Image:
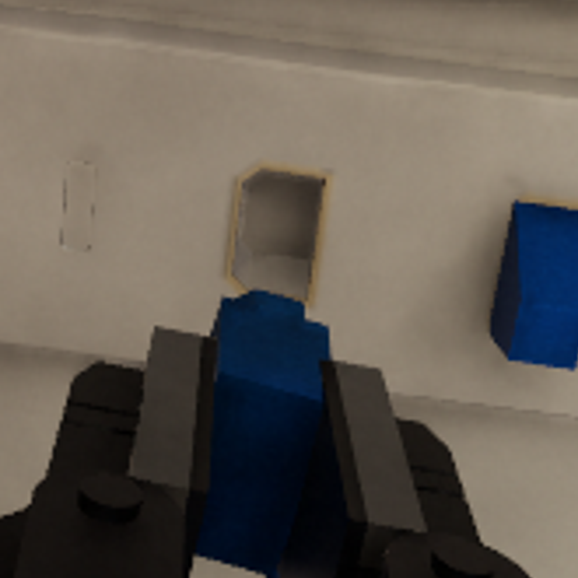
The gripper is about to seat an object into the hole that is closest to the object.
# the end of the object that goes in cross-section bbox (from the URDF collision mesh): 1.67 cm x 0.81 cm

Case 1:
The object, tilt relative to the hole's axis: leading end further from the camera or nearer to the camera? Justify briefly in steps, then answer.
Leading end at (249, 355)
20 mm back along its center line: (248, 445)
If it were straight, that would be at (239, 463)
The difference has a component of 17.8 px nearer to the camera
At about 7.78 px/mm, that's 17.8 / 7.78 = 2.3 mm
Its back end leans asin(2.3 / 20) = 7° that way, so its leading end points further from the camera
So: further
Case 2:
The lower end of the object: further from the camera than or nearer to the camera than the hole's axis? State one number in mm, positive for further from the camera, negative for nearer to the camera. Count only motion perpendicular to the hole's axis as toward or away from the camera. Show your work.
Leading end at (249, 355), hole at (276, 236)
Gap along the axis ≈ 40.3 mm
Pushed straight in, it lands at (265, 191)
Its miss has a component of 43.9 px nearer to the camera
Scale that way ≈ 6.28 px/mm
Offset = 43.9 / 6.28 = 7.0 mm
So: -7.0
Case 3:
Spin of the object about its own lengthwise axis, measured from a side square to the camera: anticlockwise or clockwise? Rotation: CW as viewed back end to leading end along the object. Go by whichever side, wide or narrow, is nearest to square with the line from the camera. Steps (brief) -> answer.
Across its leading end, its midline runs from (216, 345) to (282, 364)
Square to the camera, that would run from (215, 354) to (284, 355)
So it's rolled about 16° clockwise
So: clockwise
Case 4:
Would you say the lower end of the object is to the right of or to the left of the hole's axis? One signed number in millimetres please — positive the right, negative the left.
-2.0
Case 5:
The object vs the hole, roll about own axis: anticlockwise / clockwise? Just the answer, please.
clockwise
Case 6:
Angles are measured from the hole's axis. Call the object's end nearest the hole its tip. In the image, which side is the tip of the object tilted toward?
Left
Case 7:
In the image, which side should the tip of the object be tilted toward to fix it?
Right
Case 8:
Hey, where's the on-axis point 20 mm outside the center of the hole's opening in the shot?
(270, 312)
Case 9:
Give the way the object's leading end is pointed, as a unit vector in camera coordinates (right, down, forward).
[0.05, -0.34, 0.94]
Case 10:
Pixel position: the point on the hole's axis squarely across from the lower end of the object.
(262, 406)
